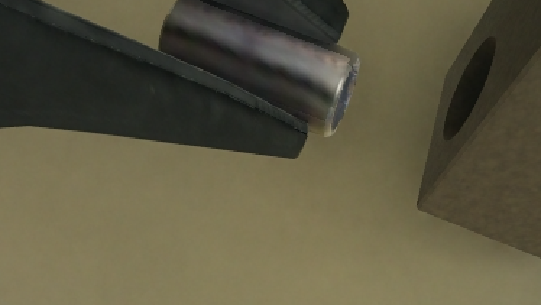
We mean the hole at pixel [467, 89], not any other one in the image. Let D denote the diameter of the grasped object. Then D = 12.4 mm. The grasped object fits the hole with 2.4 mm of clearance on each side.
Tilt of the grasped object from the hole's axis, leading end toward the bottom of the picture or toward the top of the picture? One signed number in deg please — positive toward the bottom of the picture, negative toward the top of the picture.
-2

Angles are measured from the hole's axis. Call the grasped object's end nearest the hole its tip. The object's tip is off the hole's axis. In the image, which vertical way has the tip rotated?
Up

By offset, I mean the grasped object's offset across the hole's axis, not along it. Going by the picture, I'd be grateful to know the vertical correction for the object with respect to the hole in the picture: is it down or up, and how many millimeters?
Up, 8 mm

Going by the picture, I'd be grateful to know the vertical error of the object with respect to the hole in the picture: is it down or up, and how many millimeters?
Down, 8 mm

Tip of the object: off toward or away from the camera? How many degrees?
Toward, 9°

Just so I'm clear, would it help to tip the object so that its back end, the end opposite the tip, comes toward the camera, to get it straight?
Yes

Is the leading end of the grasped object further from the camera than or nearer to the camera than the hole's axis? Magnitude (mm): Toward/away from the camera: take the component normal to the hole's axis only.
Nearer, 9 mm
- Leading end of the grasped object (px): (345, 97)
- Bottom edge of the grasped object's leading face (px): (329, 139)
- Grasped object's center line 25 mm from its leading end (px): (180, 33)
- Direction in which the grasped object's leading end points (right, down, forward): [0.93, 0.37, -0.07]
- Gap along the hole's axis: 17 mm
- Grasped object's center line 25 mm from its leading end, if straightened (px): (171, 25)
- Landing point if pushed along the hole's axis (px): (458, 143)
